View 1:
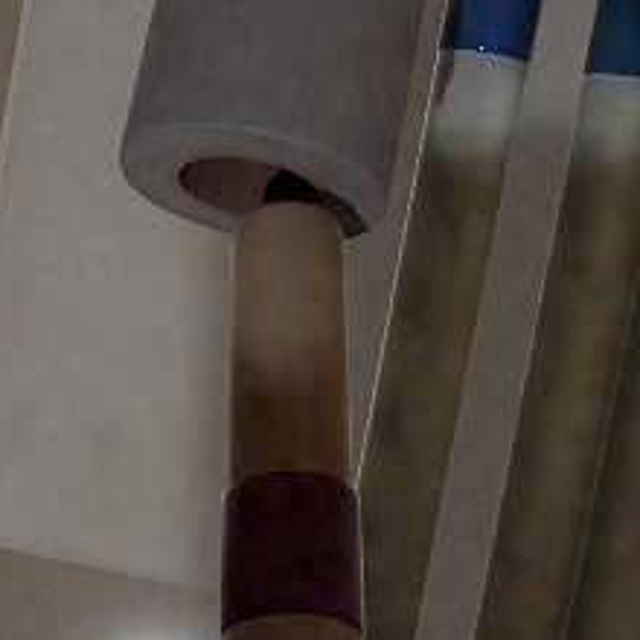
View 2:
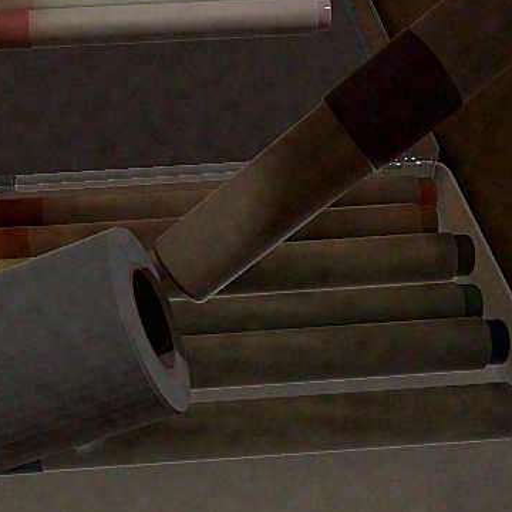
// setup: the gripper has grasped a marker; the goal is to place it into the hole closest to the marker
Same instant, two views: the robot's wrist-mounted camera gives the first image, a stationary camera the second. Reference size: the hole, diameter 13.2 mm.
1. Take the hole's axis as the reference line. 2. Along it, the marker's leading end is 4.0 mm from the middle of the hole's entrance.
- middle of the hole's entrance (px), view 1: x=250, y=190
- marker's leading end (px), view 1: x=287, y=229
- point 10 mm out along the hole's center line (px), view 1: x=228, y=294
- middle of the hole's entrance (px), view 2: x=154, y=319
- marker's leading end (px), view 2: x=174, y=275
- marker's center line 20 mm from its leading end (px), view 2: x=304, y=171
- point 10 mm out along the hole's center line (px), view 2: x=229, y=293
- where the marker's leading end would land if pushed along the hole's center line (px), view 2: x=145, y=285
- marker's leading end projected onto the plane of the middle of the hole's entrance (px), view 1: x=295, y=188

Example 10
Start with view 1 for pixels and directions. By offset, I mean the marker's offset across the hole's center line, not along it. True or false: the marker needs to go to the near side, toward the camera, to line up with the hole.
False

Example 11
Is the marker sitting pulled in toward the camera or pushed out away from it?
Pulled in toward the camera, 2.5 mm.

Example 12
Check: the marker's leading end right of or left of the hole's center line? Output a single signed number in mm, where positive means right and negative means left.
3.9

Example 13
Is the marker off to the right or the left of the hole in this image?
The right

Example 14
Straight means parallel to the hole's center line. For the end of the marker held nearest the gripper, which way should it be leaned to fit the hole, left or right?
left

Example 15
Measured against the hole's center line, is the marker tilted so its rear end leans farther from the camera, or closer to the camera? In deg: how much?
15.8° closer
